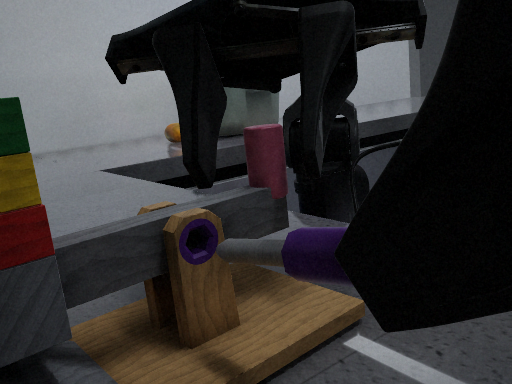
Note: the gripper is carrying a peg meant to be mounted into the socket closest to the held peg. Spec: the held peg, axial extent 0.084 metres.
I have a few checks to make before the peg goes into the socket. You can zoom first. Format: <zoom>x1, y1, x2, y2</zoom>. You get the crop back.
<zoom>180, 180, 300, 300</zoom>
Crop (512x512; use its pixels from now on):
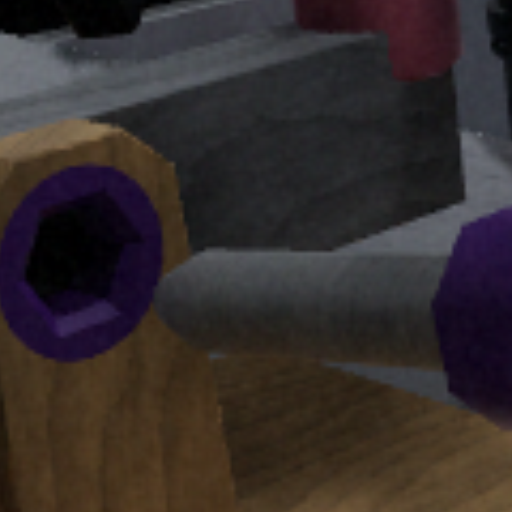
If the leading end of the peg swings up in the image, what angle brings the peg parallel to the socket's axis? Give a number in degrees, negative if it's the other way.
9
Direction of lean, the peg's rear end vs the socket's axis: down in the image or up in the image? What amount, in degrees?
up, 9°
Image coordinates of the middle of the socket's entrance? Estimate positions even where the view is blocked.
(81, 262)
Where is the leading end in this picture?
(172, 299)
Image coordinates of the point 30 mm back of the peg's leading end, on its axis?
(438, 311)
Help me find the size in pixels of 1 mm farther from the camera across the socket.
9.6
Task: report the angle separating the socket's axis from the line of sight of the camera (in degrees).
35°
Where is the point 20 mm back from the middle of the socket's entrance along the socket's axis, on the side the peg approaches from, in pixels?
(223, 308)
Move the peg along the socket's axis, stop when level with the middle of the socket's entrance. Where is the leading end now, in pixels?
(79, 269)
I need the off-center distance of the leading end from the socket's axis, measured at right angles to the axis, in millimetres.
0.6 mm
